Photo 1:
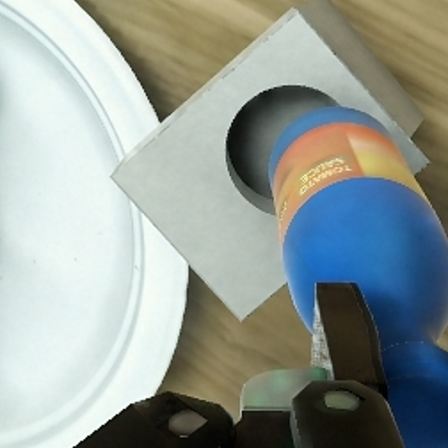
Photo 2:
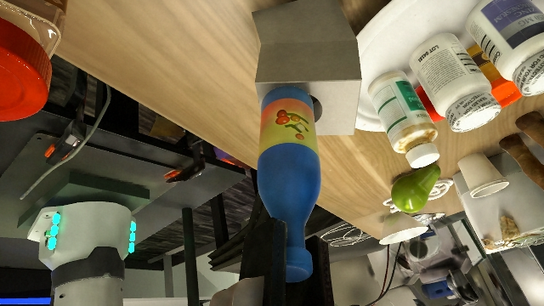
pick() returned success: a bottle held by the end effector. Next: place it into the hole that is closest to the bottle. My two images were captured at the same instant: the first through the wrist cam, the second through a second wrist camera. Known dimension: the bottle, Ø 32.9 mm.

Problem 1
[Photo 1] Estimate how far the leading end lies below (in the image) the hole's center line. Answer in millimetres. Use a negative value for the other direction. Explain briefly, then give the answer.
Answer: Leading end at [334, 168], hole at [292, 152]
Gap along the axis ≈ 4.9 mm
Pushed straight in, it lands at [332, 165]
Its miss has a component of 12.8 px down in the image
Scale that way ≈ 3.92 px/mm
Offset = 12.8 / 3.92 = 3.3 mm
=> 3.3
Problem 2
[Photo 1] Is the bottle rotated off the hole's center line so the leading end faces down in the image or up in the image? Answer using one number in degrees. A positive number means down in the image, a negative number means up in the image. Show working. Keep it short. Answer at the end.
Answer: Leading end at [334, 168]
50 mm back along its center line: [363, 251]
If it were straight, that would be at [354, 211]
The difference has a component of 41.2 px down in the image
At about 4.88 px/mm, that's 41.2 / 4.88 = 8.4 mm
Its tail end leans asin(8.4 / 50) = 10° that way, so its leading end points up in the image
=> -10
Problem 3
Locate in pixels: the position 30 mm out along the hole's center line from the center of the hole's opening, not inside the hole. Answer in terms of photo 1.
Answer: [297, 173]
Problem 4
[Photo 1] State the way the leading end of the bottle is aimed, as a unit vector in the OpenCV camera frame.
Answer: [-0.01, -0.31, 0.95]
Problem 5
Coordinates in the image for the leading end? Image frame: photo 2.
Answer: [287, 106]
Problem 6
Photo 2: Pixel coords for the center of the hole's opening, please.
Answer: [296, 111]
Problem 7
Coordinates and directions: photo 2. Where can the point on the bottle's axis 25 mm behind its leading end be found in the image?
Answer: [287, 132]
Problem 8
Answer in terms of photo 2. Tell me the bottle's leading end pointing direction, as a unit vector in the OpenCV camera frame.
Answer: [0.02, -0.70, 0.71]
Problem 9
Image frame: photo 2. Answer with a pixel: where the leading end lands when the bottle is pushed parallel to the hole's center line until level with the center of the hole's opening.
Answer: [287, 101]
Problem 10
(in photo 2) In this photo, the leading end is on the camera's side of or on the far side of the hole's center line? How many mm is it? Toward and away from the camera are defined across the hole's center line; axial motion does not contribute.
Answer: camera's side, 8.6 mm
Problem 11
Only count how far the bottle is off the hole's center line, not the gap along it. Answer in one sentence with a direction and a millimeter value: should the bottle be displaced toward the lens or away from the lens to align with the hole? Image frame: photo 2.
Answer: It should be displaced 8.6 mm away from the lens.
